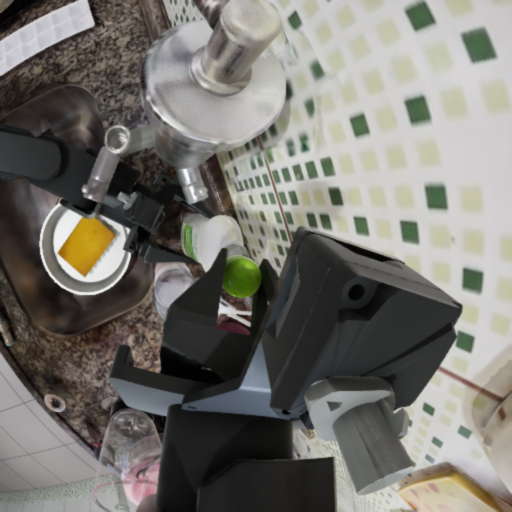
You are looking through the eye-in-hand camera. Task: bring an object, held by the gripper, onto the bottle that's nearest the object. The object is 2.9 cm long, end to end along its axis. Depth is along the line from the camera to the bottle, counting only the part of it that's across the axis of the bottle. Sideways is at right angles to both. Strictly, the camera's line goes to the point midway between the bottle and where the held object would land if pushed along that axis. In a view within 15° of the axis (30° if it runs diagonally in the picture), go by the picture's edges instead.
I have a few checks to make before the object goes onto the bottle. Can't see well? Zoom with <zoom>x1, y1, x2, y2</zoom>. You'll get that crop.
<zoom>160, 210, 270, 320</zoom>
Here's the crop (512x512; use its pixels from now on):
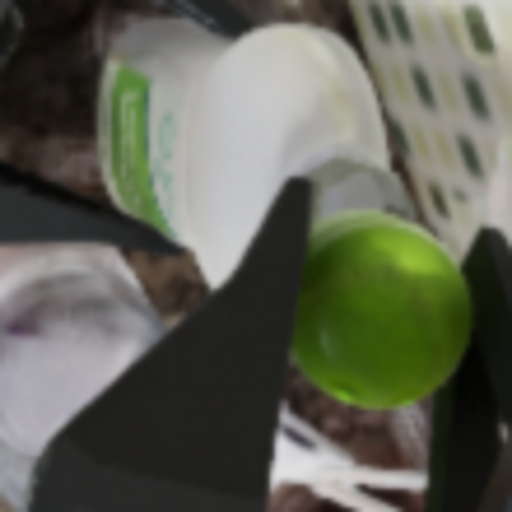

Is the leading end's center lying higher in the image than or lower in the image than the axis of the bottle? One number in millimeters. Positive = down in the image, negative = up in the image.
+11.4

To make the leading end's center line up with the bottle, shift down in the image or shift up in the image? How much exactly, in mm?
Up, 11.4 mm

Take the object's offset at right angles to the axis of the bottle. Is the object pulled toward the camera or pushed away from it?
pulled

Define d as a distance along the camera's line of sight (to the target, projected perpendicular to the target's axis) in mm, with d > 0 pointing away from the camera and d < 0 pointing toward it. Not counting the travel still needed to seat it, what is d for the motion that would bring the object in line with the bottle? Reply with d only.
10.2

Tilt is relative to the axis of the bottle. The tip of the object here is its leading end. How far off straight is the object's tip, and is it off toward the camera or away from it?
13°, away from the camera

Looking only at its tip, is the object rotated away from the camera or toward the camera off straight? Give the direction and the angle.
Away from the camera, 13°

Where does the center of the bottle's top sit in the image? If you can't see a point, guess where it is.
[363, 218]

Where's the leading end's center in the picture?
[359, 295]

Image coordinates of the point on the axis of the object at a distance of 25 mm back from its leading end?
[382, 320]

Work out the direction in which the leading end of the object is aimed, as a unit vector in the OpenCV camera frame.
[-0.19, -0.07, 0.98]

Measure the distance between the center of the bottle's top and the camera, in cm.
22.4 cm

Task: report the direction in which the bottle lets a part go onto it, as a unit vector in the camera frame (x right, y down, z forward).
[-0.39, -0.17, 0.91]

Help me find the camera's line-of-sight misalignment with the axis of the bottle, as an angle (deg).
21°

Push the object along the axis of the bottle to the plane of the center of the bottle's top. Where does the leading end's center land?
[287, 244]
